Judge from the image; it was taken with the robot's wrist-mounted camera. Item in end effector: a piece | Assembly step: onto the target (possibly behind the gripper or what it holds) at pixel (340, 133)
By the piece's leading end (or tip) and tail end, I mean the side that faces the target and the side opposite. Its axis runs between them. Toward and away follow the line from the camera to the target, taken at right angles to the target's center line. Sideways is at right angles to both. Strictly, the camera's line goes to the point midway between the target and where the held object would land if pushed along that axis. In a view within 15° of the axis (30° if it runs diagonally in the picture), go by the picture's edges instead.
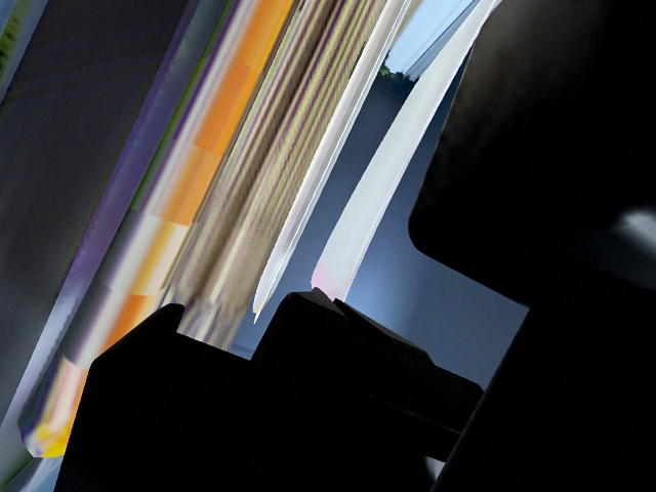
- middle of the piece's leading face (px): (369, 177)
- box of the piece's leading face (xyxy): [312, 14, 468, 273]
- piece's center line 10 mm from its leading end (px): (382, 184)
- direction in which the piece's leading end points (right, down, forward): [-0.88, -0.44, -0.17]
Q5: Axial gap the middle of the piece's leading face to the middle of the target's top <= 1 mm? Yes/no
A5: no
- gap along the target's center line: 32 mm
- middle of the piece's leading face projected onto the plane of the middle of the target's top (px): (328, 153)
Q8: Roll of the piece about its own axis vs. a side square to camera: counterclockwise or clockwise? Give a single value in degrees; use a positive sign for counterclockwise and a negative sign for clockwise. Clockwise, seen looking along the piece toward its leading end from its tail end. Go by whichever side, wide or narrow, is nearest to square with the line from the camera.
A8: -14
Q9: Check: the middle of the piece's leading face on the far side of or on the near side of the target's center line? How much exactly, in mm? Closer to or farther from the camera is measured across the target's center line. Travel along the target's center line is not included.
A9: Hard to tell from this view: probably between 3 mm to the far side and 32 mm to the far side. I'd look again from closer, or from another side.
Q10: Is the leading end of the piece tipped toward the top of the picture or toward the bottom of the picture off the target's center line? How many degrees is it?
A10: 0 deg
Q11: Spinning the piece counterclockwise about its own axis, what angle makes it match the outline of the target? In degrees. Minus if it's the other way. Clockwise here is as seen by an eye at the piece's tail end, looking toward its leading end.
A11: -4
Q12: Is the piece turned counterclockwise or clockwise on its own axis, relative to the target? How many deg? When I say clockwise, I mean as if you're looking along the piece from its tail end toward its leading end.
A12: counterclockwise, 4 deg
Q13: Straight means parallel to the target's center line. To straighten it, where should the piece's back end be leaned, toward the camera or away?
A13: It should be leaned away from the camera.
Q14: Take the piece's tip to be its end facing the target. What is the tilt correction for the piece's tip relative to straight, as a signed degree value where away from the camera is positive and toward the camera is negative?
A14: -4°
